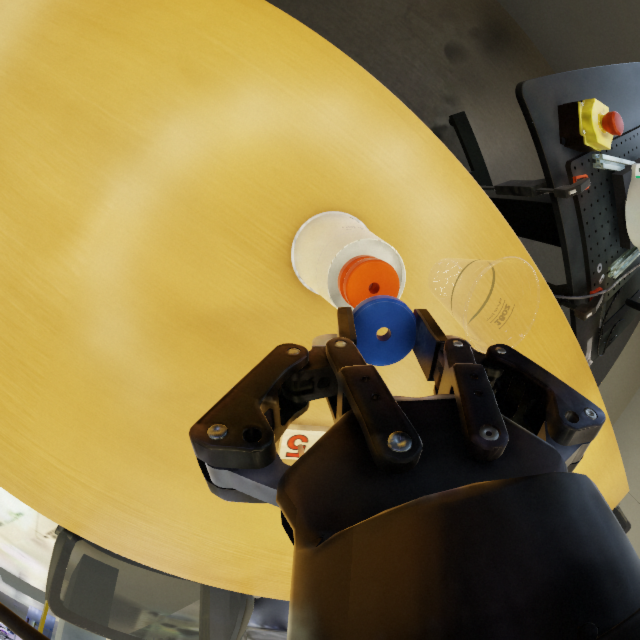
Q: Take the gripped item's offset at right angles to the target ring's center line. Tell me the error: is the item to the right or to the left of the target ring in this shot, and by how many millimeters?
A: To the left, 10 millimeters
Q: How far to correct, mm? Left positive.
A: -10 mm
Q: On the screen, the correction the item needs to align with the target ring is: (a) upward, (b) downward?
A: (a) upward
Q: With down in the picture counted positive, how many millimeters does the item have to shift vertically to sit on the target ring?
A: -11 mm
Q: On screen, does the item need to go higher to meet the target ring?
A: Yes
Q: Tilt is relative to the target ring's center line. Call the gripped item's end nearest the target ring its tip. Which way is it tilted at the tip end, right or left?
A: right
